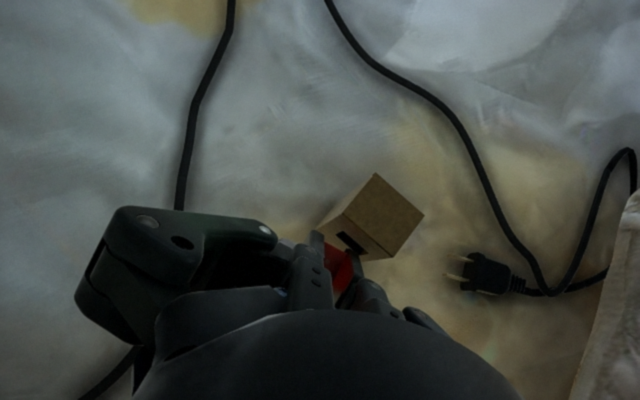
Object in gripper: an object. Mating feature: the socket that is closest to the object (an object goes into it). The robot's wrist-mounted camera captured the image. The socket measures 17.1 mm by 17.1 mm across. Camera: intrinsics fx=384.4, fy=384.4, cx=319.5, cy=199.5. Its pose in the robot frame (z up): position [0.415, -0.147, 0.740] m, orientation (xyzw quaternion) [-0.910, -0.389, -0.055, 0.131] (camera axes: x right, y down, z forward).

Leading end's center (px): (330, 248)
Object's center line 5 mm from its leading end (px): (326, 257)
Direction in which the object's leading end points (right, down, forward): [0.45, -0.84, 0.30]
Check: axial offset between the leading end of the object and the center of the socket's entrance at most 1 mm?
No
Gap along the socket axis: 9.8 mm
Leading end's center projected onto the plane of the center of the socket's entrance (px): (343, 233)
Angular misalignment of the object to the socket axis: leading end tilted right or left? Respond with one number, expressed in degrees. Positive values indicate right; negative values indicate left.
-12
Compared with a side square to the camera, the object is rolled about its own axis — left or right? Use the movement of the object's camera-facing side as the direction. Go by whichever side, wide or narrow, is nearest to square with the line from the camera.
Right
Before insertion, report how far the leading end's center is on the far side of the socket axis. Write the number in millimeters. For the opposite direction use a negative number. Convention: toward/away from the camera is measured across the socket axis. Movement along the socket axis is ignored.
-6.1
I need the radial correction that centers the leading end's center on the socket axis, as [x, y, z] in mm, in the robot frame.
[7.3, 0.7, -5.1]
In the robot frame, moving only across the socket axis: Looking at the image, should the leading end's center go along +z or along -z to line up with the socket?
-z
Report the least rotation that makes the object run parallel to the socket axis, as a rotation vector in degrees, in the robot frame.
[2, 0, -12]
